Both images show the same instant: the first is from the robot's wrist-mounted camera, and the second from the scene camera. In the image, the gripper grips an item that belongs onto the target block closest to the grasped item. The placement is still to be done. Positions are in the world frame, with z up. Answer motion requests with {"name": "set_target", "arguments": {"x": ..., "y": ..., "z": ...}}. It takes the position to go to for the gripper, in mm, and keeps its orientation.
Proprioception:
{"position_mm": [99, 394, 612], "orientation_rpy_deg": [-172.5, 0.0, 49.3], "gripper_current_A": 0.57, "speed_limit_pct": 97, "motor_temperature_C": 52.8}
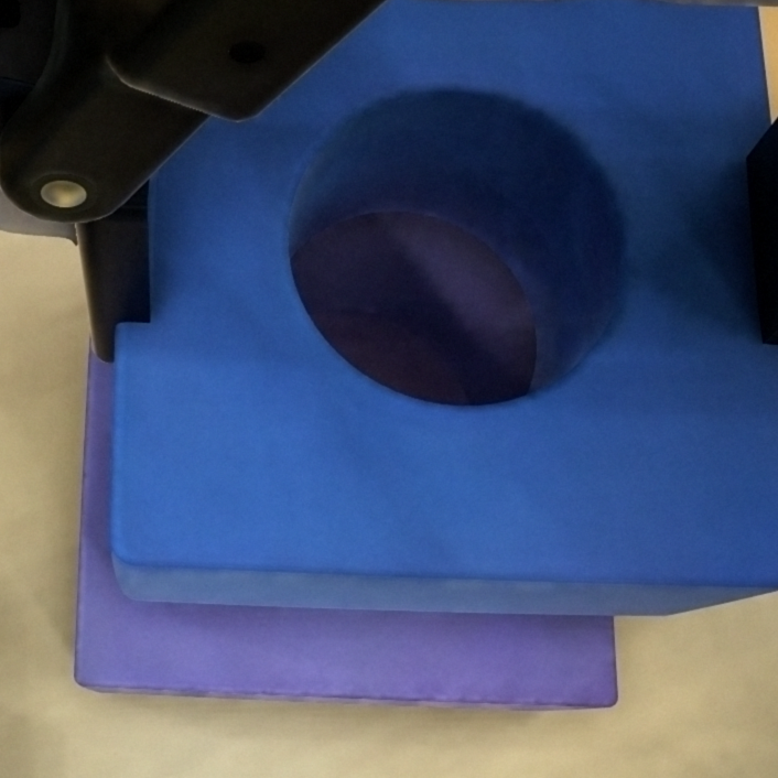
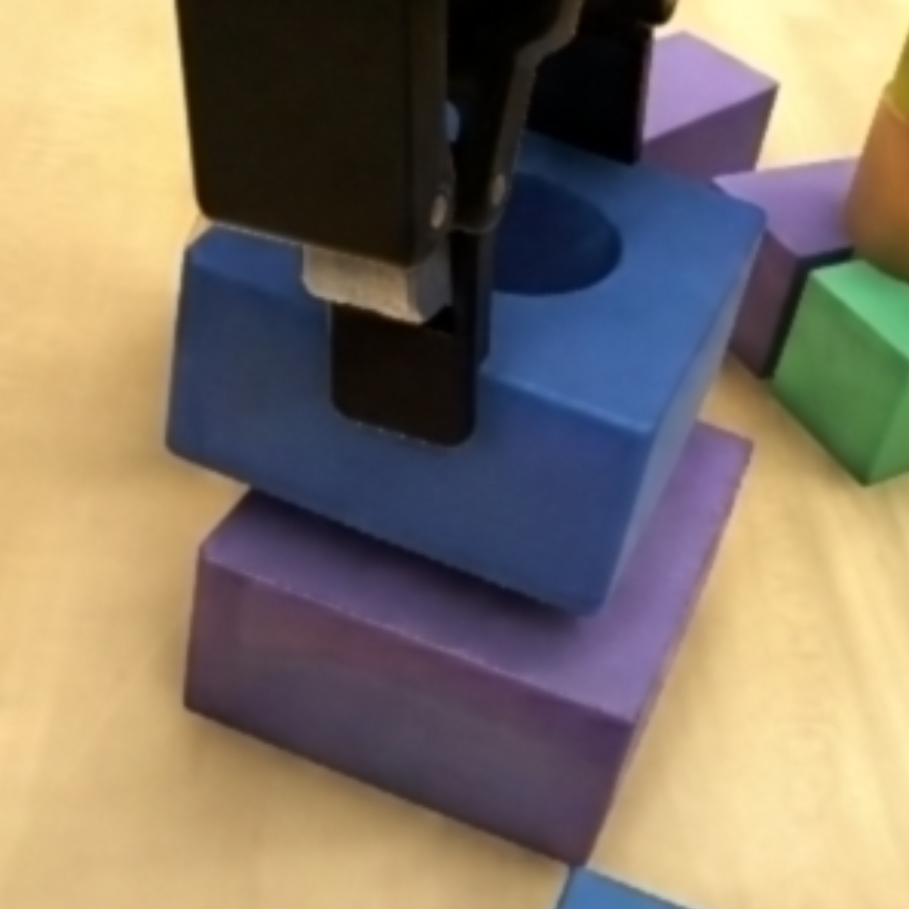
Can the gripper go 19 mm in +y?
{"name": "set_target", "arguments": {"x": 99, "y": 413, "z": 612}}
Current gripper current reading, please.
0.57 A
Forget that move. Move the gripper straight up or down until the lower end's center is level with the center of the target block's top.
{"name": "set_target", "arguments": {"x": 99, "y": 394, "z": 603}}
